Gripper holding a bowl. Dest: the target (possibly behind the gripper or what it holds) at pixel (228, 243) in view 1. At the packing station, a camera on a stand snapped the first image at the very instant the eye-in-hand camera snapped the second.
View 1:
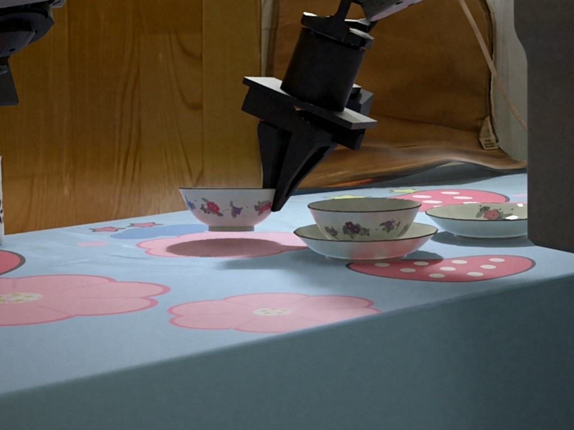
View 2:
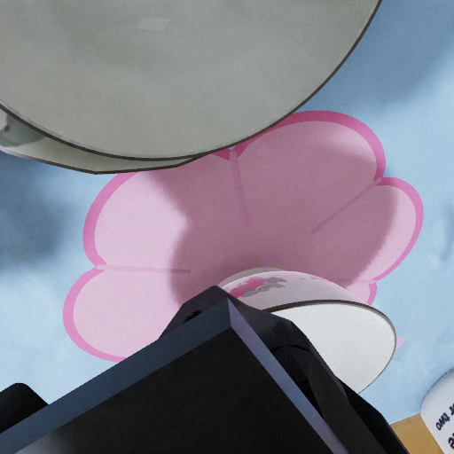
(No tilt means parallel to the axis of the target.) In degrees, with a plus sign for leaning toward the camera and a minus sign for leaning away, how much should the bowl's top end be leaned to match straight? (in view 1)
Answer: +6°

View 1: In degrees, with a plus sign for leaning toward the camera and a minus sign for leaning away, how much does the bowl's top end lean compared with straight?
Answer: -6°

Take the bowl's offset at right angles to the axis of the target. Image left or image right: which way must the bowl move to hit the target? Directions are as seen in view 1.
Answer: Image left

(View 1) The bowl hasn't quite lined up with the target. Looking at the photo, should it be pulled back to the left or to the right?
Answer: It should be pulled back to the left.

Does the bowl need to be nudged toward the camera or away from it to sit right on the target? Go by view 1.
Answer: Toward it

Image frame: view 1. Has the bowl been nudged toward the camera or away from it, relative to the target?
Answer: Away from it

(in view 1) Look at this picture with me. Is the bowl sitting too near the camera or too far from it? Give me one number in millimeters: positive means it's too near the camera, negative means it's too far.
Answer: -5.2 mm

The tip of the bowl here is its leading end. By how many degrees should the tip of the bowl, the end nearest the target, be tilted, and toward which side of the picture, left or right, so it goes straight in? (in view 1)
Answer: 2° to the right

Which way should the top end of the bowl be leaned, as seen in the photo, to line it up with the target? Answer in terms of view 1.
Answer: Left
